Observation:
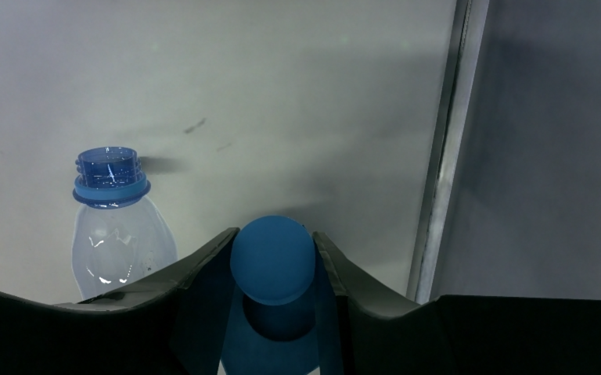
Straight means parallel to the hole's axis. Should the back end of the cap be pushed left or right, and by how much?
Right, 7°

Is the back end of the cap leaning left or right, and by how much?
Left, 7°

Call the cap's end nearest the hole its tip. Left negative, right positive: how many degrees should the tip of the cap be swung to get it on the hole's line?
-7°

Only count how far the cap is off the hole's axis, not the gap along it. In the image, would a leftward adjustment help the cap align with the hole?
No

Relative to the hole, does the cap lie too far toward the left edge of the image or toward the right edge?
It lies too far toward the left edge.

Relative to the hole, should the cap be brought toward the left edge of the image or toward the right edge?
It should be brought toward the right edge.

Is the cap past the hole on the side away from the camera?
Yes

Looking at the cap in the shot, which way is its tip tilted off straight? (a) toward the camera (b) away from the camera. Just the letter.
b
